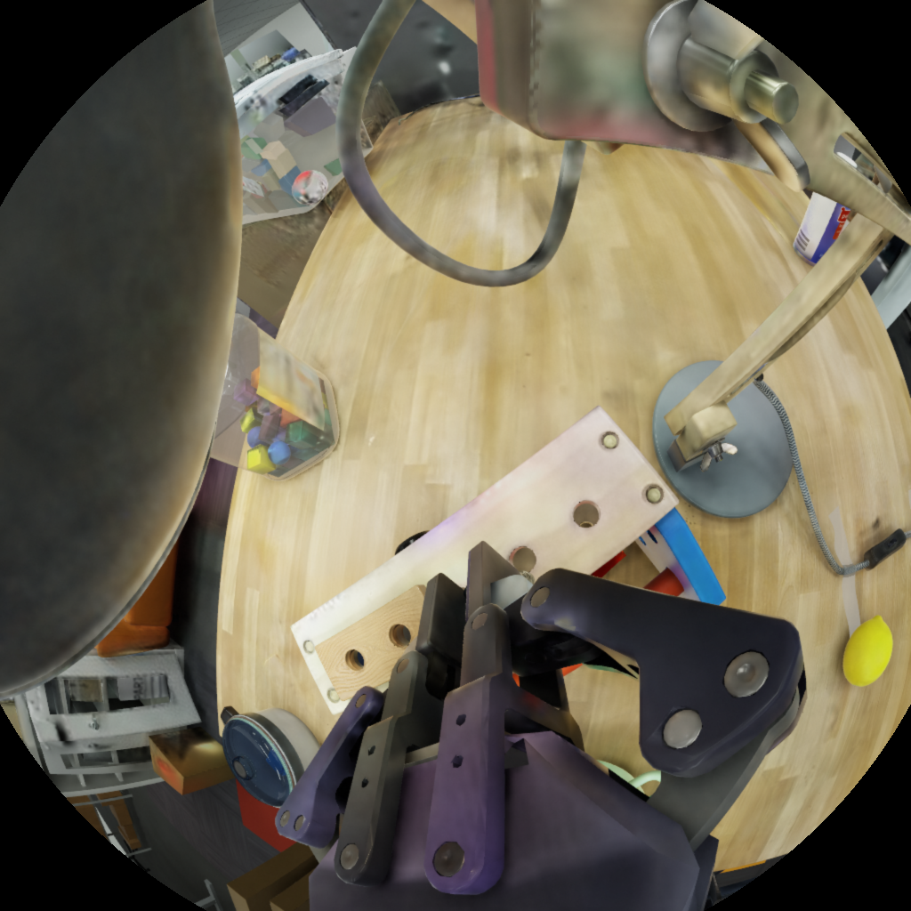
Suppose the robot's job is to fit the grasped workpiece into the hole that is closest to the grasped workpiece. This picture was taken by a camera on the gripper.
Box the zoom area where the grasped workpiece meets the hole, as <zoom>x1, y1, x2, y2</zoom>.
<zoom>470, 510, 570, 610</zoom>
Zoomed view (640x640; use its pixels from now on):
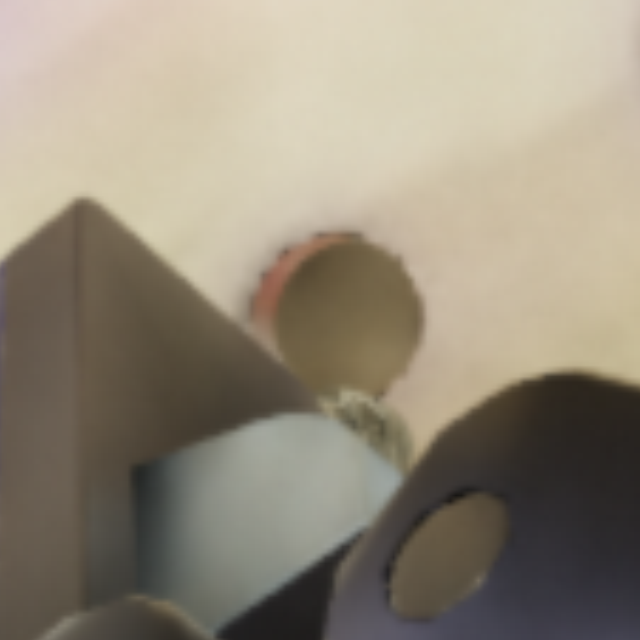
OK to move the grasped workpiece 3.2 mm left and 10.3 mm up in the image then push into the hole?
No. Tilt the grasped workpiece's tail end 9° right and 4° up in the image, pivoting on its leading end. Then make that move, and slide it straight in.
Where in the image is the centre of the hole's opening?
(335, 320)
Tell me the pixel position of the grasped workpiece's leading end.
(365, 447)
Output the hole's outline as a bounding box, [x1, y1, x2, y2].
[251, 234, 420, 406]
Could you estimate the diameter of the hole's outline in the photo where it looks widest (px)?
173 px
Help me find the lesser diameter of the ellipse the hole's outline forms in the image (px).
168 px
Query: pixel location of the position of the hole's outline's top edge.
(333, 234)
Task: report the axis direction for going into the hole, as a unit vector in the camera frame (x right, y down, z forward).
[0.34, 0.28, 0.90]
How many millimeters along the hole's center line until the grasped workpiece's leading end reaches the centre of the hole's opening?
Can't tell exactly from nearly end-on: probably 0 to 16 mm. A look from the side would help.
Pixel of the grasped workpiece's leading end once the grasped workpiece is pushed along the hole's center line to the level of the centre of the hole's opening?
(376, 443)
